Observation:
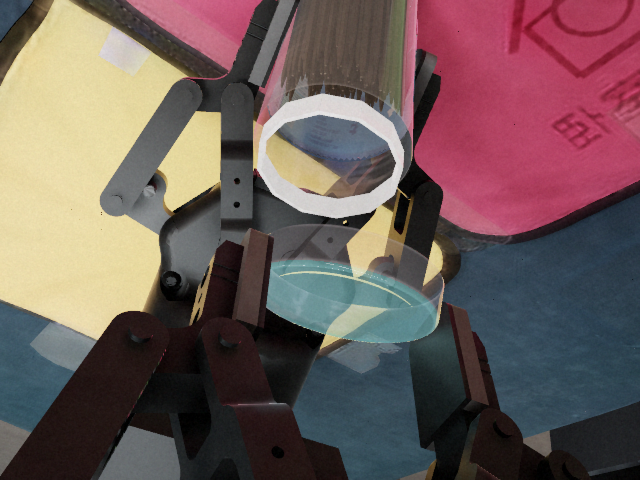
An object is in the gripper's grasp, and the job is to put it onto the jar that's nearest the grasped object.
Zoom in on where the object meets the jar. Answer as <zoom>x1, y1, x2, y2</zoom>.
<zoom>140, 80, 490, 430</zoom>
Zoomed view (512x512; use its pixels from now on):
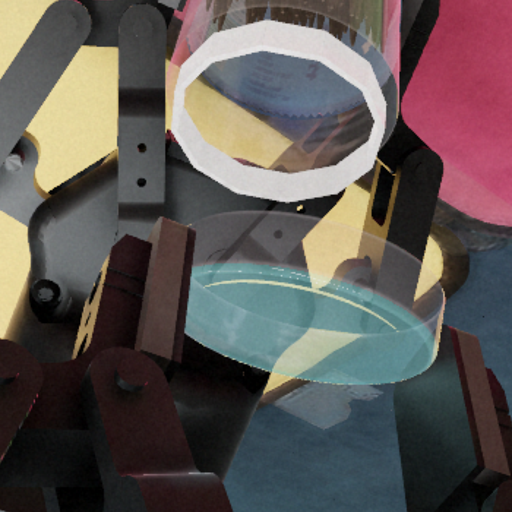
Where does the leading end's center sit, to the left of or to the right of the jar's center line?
Right
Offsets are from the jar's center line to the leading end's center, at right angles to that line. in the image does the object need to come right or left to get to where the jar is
left
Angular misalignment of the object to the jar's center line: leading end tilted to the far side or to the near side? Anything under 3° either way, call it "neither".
Near side
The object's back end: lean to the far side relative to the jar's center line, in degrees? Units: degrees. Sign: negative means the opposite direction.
+14
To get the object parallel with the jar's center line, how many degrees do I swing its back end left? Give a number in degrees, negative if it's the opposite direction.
-5
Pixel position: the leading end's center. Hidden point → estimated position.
(307, 278)
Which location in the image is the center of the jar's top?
(275, 130)
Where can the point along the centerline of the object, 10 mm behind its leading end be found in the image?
(297, 324)
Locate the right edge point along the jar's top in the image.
(381, 144)
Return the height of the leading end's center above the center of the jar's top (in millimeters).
40.1 mm
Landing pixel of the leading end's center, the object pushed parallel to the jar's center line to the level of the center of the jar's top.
(323, 137)
